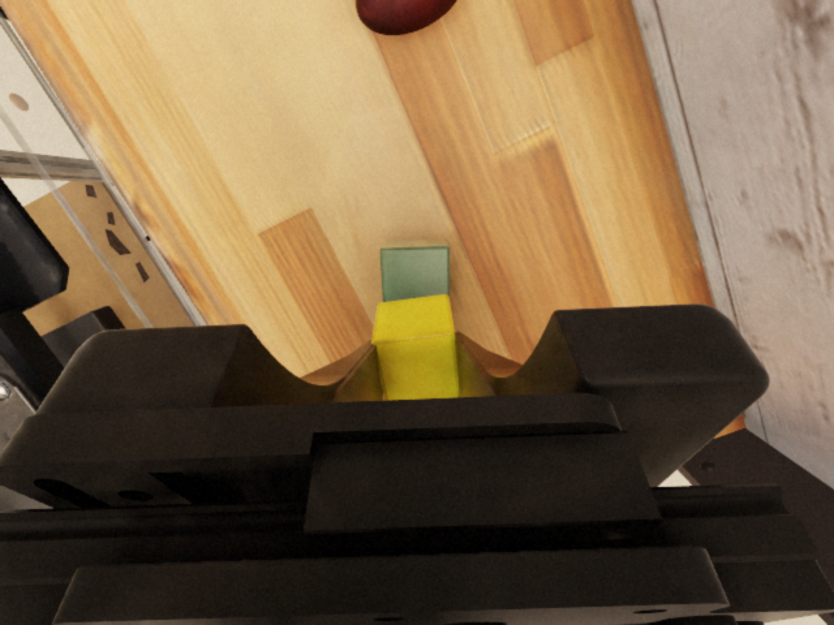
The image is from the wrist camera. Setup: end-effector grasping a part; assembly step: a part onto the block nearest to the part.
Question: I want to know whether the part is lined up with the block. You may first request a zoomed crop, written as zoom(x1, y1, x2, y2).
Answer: zoom(250, 190, 530, 470)
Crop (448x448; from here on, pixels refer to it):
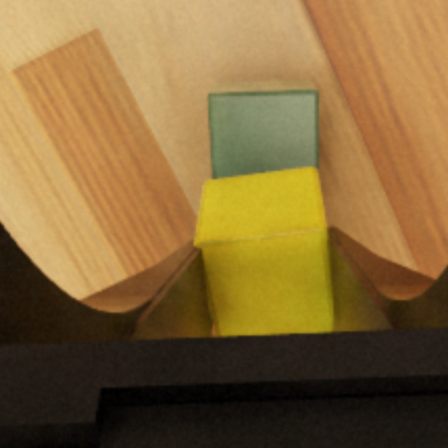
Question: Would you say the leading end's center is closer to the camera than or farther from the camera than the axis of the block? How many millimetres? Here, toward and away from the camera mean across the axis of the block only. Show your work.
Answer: Leading end at (268, 222), block at (266, 200)
Gap along the axis ≈ 14.8 mm
Pushed straight on, it lands at (267, 205)
Its miss has a component of 5.3 px farther from the camera
Scale that way ≈ 3.42 px/mm
Offset = 5.3 / 3.42 = 1.5 mm
So: 1.5 mm farther
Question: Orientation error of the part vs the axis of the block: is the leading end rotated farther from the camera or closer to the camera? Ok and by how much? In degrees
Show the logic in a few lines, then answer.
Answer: If it were straight, the part would be seen about 18° from end-on
It's seen about 32° from end-on
Its rear end leans 32 - 18 = 14° farther from the camera, so its leading end points closer to the camera
So: 14° closer
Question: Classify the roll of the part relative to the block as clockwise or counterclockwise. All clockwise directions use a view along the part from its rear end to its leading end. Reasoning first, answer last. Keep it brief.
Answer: Across its leading end, its midline runs from (213, 229) to (322, 215)
Matched to the block, that would run from (212, 223) to (323, 220)
So it's rolled about 6° counterclockwise
So: Counterclockwise
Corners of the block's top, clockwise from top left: (206, 93), (319, 89), (321, 298), (218, 302)
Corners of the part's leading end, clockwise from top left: (202, 178), (316, 163), (328, 262), (223, 275)
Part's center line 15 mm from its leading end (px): (268, 255)
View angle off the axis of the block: 16°
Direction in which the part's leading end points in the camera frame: [-0.01, -0.49, 0.87]
